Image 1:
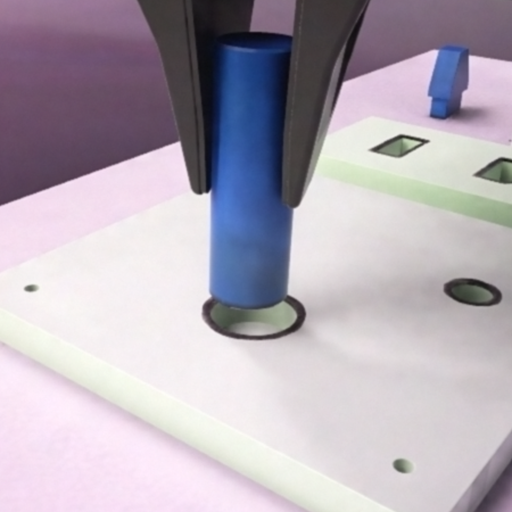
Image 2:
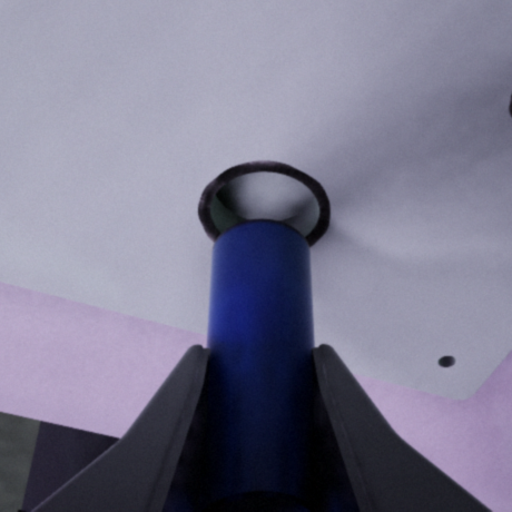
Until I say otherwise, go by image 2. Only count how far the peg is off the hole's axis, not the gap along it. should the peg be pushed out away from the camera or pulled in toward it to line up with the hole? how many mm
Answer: pulled in toward the camera, 2.9 mm
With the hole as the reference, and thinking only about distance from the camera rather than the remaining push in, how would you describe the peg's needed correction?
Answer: Closer to the camera
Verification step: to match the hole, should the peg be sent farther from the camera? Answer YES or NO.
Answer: NO
